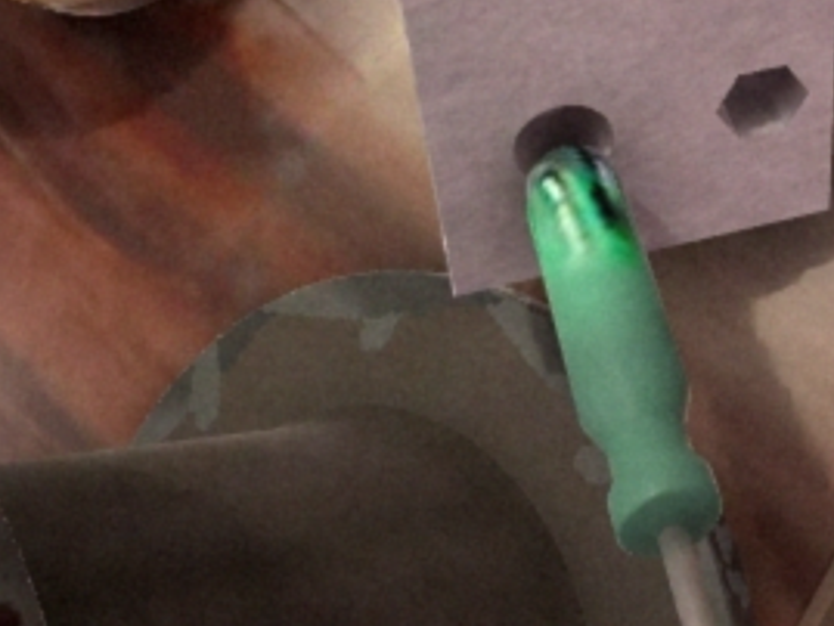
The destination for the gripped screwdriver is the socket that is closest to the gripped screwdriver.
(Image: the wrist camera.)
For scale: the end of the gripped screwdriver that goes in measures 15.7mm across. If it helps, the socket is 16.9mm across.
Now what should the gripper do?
Shift the gripped screwdriver 1 mm right and 3 mm toward the camera. Then slide it straight in.
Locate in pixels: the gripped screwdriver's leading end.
(566, 168)
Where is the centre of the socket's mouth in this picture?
(563, 144)
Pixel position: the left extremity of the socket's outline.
(513, 160)
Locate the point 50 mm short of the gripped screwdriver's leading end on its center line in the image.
(642, 421)
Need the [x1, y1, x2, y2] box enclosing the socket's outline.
[512, 105, 614, 183]
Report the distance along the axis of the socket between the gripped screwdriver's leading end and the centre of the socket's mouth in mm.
2 mm
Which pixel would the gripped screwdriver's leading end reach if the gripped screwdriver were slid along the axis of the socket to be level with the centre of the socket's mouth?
(563, 158)
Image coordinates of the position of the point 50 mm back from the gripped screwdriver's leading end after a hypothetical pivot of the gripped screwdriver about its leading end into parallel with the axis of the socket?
(639, 425)
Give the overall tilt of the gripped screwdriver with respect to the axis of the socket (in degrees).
1.0 deg
